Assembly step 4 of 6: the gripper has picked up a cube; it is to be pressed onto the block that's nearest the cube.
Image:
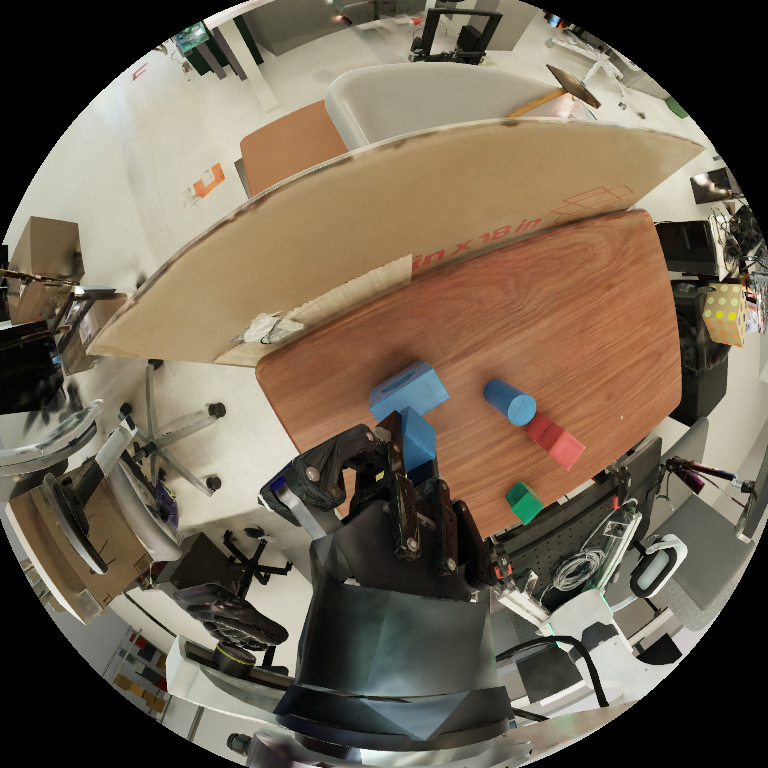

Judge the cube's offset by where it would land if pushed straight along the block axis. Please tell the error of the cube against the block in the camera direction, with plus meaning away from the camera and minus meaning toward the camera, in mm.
+8 mm
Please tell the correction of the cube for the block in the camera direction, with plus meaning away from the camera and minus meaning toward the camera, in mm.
-8 mm
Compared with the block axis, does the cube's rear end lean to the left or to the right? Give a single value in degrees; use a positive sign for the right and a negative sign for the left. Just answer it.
-16
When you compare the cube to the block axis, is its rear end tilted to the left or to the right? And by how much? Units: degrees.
left, 16°
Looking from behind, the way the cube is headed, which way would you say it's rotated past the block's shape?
Counterclockwise.
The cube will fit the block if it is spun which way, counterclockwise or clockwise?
clockwise
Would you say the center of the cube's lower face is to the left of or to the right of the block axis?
left
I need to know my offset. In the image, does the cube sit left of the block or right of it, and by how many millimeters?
Left of it, 8 mm
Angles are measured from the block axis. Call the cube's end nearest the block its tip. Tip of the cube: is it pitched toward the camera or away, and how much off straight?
Toward, 14°
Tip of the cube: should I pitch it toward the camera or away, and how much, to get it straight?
Away, 14°
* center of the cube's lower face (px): (408, 427)
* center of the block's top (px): (410, 403)
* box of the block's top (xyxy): [368, 367, 451, 436]
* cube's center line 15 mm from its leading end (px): (406, 442)
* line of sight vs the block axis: 19°
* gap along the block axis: 26 mm
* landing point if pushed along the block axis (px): (404, 415)
